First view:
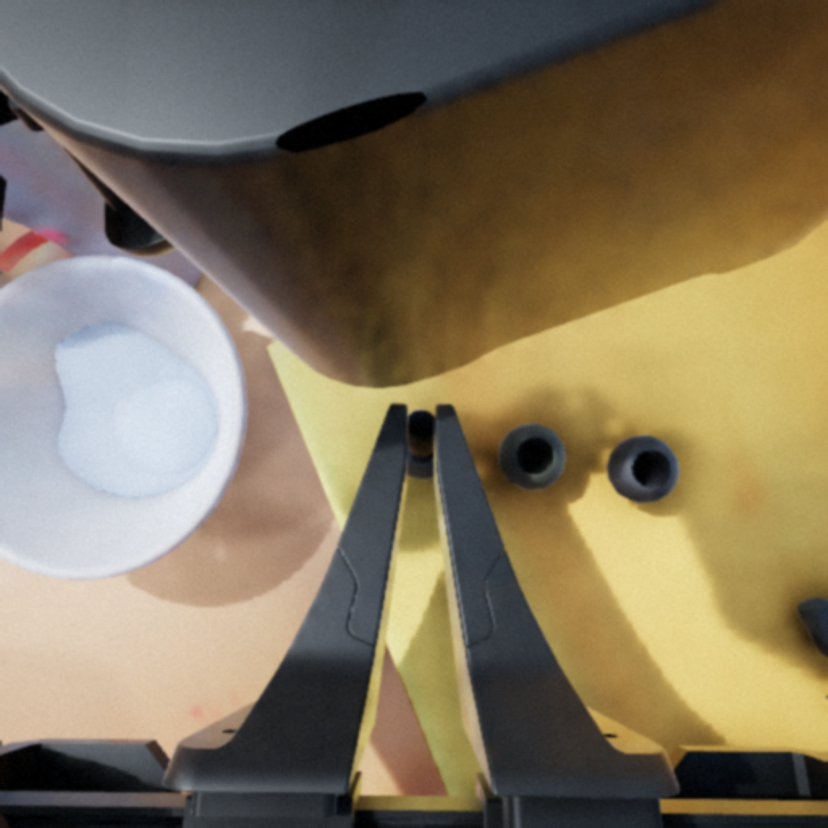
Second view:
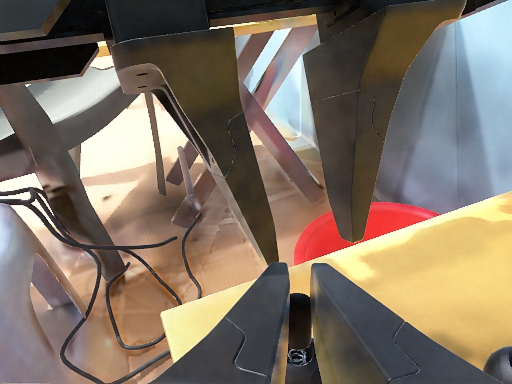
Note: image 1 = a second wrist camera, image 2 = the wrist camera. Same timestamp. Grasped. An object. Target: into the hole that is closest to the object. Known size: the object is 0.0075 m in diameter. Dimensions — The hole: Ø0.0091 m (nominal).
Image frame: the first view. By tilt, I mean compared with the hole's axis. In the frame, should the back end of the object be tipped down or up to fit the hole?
down
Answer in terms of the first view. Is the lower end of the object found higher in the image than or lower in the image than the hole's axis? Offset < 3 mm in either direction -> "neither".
neither
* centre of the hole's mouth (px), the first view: (421, 445)
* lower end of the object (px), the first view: (420, 443)
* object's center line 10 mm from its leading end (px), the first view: (421, 427)
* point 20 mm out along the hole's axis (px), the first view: (415, 441)
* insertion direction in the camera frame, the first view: [0.08, 0.10, 0.99]
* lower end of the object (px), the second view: (296, 342)
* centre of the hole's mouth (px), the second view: (297, 350)
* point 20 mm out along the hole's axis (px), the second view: (295, 298)
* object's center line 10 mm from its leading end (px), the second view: (297, 308)
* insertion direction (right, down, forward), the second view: [0.08, 0.84, 0.53]
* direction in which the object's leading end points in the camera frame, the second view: [-0.01, 0.98, 0.21]
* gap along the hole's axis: 0.0030 m
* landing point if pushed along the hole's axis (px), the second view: (296, 349)
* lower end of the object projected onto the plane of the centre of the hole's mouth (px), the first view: (421, 444)
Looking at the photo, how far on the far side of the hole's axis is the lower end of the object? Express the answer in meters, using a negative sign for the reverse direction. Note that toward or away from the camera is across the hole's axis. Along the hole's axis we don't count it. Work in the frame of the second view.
0.0002
